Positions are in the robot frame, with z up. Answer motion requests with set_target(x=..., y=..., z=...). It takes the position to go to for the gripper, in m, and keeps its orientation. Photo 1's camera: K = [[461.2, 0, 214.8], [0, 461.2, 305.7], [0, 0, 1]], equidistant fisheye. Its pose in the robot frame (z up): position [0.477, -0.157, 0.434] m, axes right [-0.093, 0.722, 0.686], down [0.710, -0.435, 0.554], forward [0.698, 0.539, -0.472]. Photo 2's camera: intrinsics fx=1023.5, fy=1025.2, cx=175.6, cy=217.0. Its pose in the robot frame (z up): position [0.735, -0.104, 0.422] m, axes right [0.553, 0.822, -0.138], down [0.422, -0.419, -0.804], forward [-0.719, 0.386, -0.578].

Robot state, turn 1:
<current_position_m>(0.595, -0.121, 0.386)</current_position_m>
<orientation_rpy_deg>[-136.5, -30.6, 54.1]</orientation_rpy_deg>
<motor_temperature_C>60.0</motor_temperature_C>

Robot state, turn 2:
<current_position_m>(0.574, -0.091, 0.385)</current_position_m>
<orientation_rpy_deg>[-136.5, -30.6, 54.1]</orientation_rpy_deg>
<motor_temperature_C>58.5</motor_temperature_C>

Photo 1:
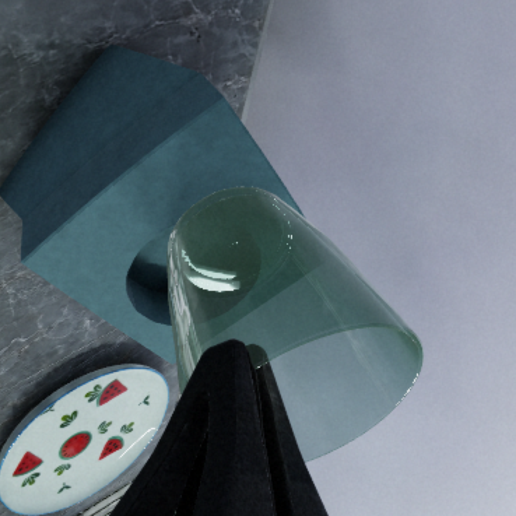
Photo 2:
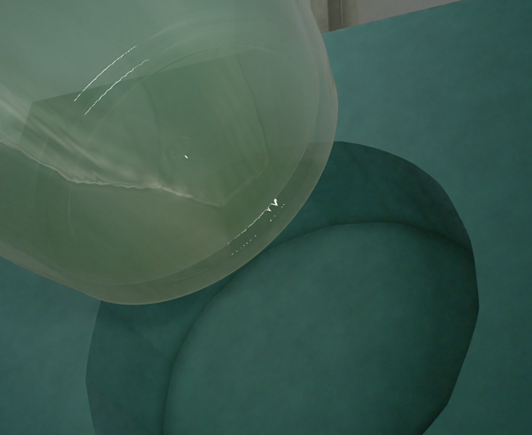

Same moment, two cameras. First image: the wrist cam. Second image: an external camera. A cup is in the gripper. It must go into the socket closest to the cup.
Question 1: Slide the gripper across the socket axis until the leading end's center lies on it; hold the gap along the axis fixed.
set_target(x=0.602, y=-0.102, z=0.380)
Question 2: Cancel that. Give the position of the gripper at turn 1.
(0.595, -0.121, 0.386)
